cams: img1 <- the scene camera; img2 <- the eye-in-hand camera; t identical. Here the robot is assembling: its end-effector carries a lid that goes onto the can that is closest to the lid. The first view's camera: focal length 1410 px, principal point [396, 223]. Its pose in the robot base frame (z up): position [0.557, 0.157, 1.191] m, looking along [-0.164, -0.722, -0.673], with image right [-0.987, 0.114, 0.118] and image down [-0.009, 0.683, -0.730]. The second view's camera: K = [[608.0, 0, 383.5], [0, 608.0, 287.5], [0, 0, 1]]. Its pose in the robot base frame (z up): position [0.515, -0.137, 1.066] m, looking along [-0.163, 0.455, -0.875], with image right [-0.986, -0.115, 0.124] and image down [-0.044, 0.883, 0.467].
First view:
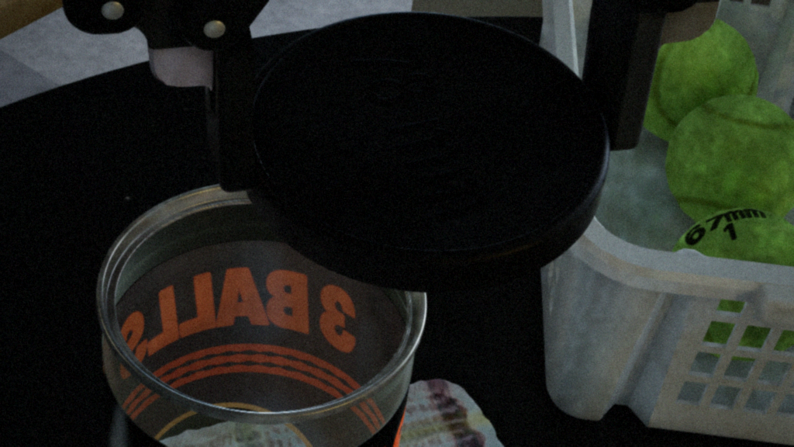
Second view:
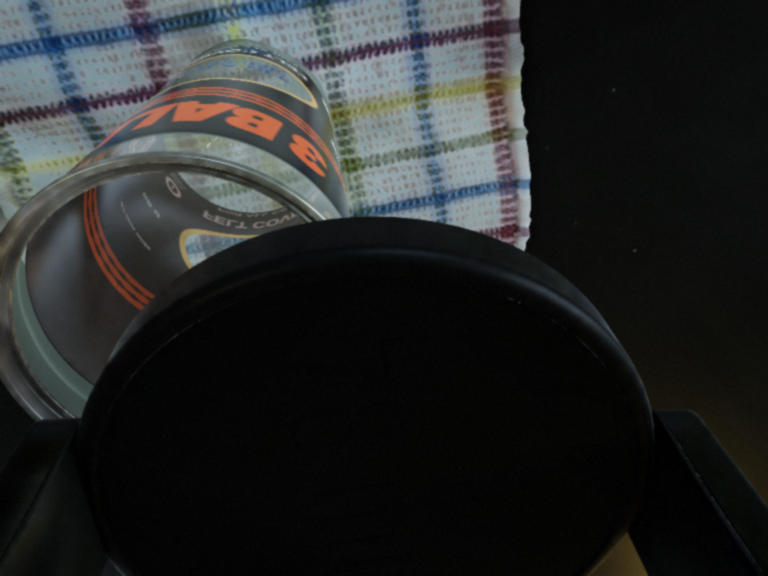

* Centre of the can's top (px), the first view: [263, 288]
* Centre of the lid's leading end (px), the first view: [422, 155]
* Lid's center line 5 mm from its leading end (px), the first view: [423, 138]
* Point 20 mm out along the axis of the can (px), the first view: [268, 224]
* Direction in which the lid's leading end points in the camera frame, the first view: [-0.06, 0.69, 0.72]
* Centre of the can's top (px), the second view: [187, 340]
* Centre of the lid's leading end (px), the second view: [369, 455]
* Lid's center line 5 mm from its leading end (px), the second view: [371, 481]
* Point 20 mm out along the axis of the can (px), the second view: [168, 404]
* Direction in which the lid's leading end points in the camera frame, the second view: [-0.06, -0.51, 0.86]
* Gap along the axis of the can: 36.7 mm
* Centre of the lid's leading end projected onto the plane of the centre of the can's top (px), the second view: [351, 327]
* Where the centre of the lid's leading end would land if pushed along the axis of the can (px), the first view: [401, 275]
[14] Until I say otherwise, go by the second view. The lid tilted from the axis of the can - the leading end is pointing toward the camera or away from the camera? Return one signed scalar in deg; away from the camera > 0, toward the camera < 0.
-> -3
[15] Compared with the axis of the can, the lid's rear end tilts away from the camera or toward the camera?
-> Away
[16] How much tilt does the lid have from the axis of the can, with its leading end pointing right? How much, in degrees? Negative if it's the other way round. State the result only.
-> 3
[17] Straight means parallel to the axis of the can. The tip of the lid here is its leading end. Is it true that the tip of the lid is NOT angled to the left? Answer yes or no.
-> yes
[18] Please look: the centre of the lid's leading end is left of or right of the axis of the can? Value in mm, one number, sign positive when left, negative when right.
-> -32.2
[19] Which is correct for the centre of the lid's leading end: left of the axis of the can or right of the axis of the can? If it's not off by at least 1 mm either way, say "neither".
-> Right
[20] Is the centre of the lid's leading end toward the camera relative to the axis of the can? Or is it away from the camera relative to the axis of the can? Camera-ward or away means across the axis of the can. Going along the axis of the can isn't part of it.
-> Toward
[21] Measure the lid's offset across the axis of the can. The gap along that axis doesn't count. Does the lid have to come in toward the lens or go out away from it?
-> out
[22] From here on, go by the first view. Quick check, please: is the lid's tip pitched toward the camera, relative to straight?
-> No
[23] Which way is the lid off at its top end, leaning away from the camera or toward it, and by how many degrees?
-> Toward the camera, 4°
